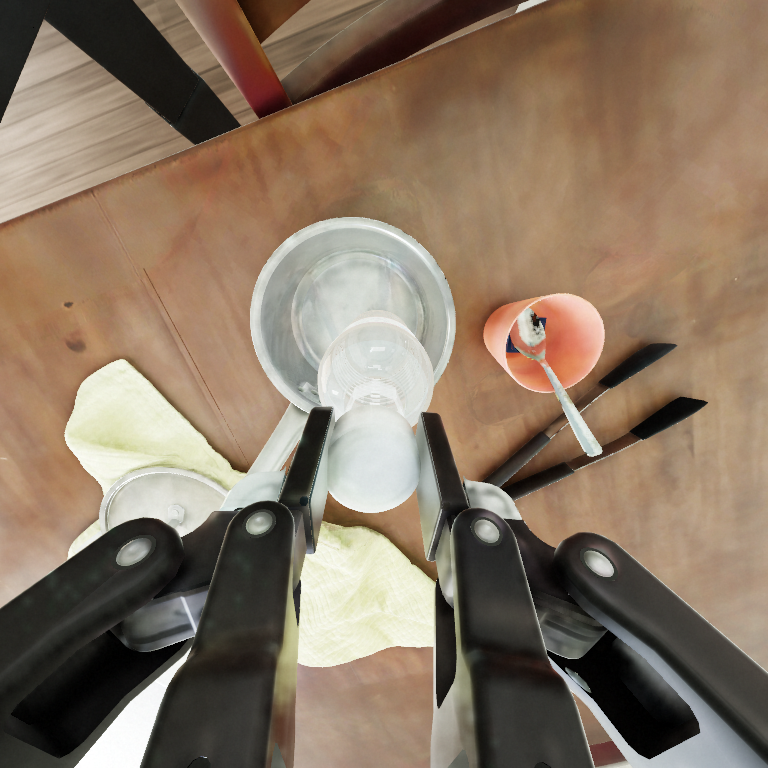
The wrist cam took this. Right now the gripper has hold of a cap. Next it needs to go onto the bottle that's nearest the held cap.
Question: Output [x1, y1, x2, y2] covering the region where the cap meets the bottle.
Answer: [260, 340, 430, 510]
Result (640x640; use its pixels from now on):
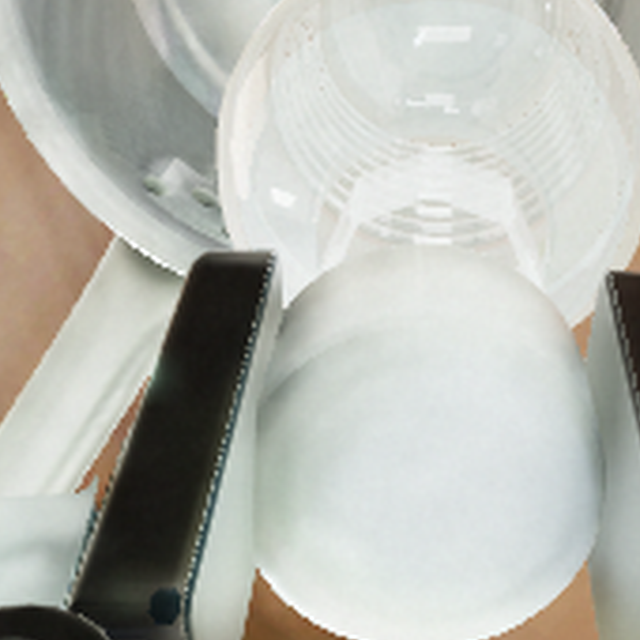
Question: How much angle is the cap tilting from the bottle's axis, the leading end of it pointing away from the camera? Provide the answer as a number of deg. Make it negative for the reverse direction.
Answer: 1
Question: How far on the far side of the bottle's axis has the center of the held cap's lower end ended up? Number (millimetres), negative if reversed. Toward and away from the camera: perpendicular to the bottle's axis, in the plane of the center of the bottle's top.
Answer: 1.6
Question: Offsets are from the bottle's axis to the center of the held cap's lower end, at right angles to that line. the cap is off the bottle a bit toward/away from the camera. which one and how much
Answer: away, 1.6 mm
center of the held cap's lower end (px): (421, 396)
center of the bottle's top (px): (430, 293)
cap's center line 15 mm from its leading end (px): (420, 486)
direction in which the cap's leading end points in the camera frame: [-0.03, -0.27, 0.96]
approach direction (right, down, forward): [-0.01, -0.29, 0.96]
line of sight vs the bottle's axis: 23°
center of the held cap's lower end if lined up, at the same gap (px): (426, 381)
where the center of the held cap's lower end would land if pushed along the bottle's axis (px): (426, 306)
